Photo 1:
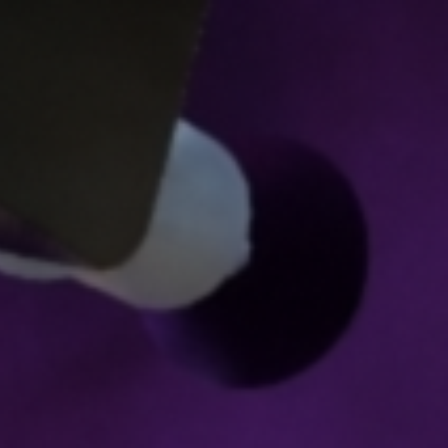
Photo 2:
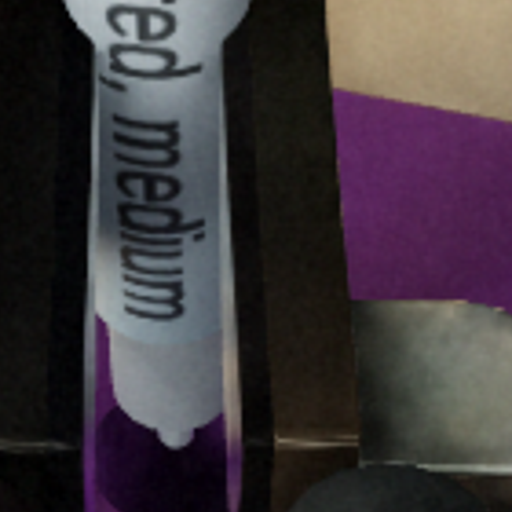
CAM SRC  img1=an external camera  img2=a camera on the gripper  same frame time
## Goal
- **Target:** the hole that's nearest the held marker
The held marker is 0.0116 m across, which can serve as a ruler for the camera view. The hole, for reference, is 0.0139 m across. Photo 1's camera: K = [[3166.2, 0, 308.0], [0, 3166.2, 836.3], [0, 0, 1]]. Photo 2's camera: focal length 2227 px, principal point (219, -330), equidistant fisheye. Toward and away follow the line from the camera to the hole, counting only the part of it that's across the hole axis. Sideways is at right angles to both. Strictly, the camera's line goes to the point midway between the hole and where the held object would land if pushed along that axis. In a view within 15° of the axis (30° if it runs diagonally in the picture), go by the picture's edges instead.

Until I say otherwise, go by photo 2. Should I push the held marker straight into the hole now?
Yes. It's lined up and straight, so slide it straight in.
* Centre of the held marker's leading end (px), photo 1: (234, 255)
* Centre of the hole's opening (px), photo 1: (249, 261)
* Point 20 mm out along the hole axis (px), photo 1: (86, 184)
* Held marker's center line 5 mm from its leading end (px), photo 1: (197, 235)
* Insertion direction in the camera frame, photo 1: [0.38, 0.02, 0.92]
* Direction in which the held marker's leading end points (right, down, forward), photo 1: [0.36, 0.03, 0.93]
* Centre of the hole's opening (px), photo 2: (177, 455)
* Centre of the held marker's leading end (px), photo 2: (176, 439)
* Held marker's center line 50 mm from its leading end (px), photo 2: (161, 20)
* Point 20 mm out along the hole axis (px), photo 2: (175, 312)
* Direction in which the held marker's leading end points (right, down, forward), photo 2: [0.00, 0.77, 0.63]
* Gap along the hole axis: 2 mm
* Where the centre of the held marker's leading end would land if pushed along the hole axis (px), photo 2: (176, 454)
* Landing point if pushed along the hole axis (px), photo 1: (250, 263)
